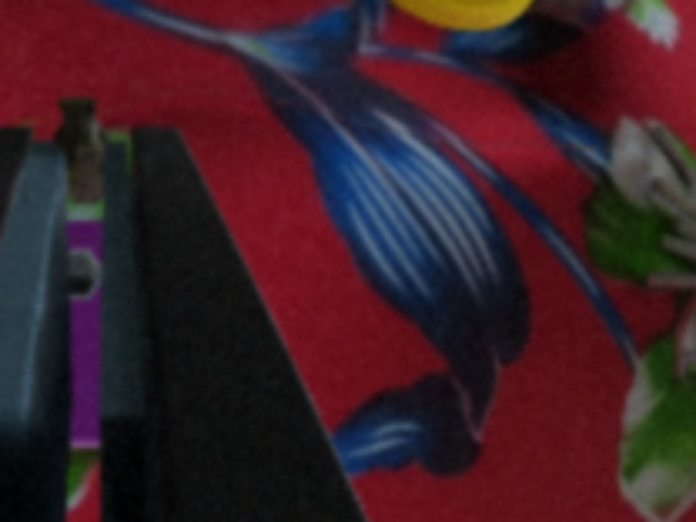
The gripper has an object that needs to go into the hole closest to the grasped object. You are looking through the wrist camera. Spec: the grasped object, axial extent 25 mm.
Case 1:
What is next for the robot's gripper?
Tilt the object's upper end 5 degrees up in the image, pivoting on its lower end. Move the object 2.7 mm left and 1.0 mm down in the image. Then guide it straight in.
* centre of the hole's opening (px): [75, 274]
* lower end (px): [85, 188]
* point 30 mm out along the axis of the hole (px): [62, 209]
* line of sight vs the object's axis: 15 degrees

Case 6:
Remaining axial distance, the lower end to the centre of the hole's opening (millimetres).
Hard to tell when looking along the axis: about 30 to 42 mm. A side view would settle it.
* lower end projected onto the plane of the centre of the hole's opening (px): [93, 267]
